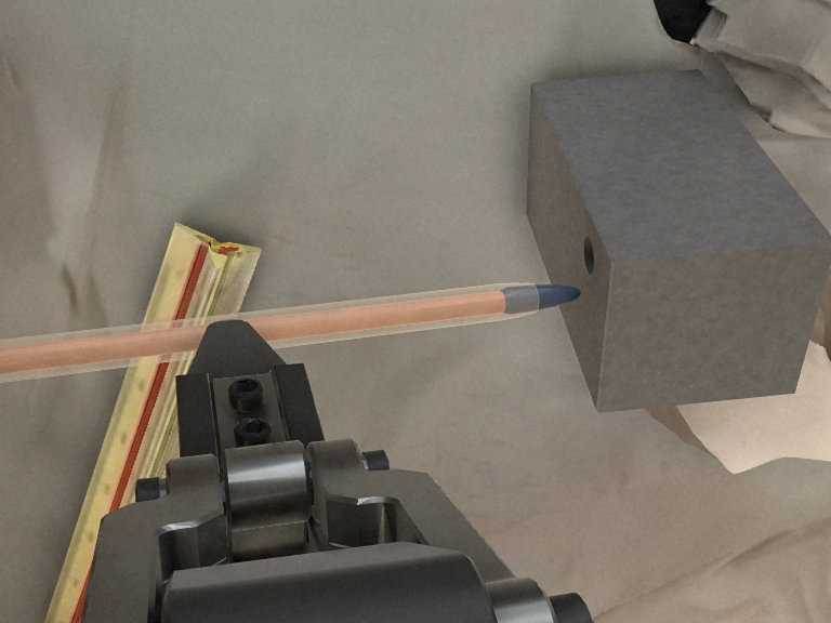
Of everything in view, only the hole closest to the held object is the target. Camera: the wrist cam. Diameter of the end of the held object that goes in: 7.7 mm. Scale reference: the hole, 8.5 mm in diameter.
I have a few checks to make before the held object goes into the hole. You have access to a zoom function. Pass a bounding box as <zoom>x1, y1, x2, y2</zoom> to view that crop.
<zoom>450, 210, 680, 440</zoom>
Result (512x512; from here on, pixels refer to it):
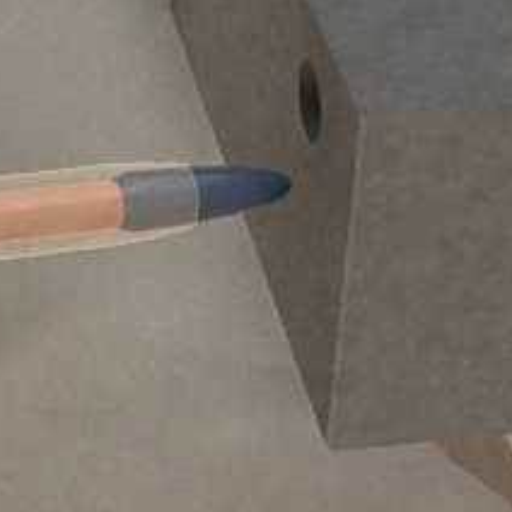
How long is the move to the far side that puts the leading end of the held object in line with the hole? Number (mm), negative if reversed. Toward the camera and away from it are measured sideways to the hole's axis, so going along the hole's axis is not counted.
3
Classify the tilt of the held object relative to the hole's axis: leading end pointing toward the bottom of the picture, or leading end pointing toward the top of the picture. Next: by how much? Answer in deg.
1.1° up
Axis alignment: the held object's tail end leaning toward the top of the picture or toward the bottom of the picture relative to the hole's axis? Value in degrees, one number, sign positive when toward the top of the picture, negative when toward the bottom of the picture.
-1.1
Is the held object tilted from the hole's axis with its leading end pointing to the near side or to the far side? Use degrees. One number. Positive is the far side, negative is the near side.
13.8
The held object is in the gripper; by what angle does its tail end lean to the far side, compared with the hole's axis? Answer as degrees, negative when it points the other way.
-13.8
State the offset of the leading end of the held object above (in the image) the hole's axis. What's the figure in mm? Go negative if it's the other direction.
-8
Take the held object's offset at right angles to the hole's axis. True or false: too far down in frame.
True
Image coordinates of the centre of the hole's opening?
[309, 101]
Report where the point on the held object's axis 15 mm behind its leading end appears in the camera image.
[148, 200]
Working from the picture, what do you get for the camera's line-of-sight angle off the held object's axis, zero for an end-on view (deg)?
63.4
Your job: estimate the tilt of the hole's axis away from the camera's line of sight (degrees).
76.5
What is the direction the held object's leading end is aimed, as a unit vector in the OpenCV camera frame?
[0.95, -0.11, 0.29]
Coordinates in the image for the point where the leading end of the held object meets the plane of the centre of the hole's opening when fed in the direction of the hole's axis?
[324, 180]
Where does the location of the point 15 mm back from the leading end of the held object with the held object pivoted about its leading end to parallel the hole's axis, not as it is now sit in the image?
[137, 198]
